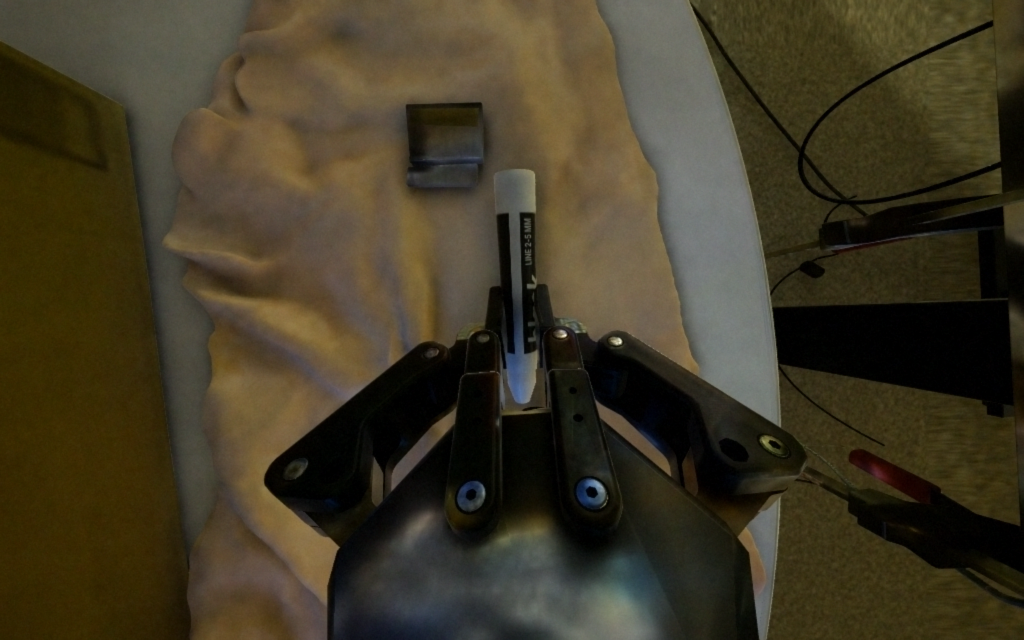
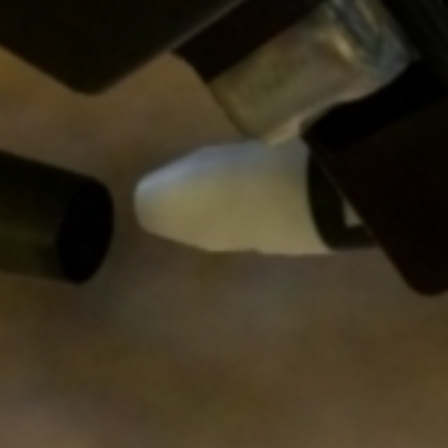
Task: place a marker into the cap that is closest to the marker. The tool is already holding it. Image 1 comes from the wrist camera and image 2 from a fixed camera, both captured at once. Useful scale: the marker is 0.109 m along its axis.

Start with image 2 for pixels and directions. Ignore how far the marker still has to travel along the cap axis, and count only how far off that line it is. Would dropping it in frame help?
Yes
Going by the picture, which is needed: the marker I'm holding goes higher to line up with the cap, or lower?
lower
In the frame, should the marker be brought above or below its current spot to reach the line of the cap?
Below
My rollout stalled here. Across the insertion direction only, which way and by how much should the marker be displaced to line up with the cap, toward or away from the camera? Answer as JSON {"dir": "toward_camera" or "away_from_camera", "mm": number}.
{"dir": "toward_camera", "mm": 5}
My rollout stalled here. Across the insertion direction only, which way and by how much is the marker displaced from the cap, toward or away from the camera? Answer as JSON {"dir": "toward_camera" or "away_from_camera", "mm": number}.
{"dir": "away_from_camera", "mm": 5}
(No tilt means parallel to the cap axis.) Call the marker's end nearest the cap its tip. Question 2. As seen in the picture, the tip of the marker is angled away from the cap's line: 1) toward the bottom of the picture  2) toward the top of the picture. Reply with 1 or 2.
1
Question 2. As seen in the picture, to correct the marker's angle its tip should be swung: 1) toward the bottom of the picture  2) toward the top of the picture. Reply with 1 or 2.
2
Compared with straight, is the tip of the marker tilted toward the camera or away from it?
The tip is tilted 8° away from the camera.
